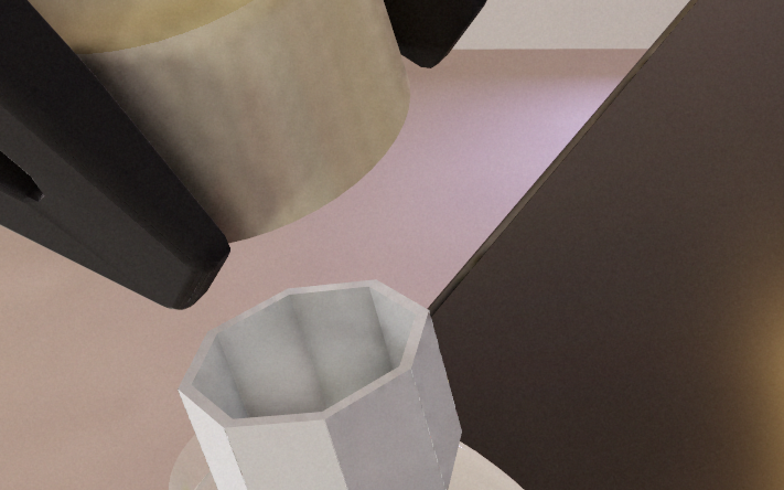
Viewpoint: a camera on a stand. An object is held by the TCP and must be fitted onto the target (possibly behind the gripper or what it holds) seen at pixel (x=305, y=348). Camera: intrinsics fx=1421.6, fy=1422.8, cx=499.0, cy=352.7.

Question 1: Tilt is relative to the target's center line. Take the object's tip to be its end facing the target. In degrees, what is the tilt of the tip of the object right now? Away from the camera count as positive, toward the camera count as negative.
+10°

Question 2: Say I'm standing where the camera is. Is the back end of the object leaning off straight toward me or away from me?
Toward

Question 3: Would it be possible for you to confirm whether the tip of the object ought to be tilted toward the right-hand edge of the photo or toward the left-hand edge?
It ought to be tilted toward the left-hand edge.

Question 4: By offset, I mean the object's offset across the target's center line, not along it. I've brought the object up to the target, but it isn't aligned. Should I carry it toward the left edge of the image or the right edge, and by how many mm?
The left edge, 1.1 mm

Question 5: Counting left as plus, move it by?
1.1 mm

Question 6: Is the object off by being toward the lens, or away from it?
Toward the lens, 3.5 mm.
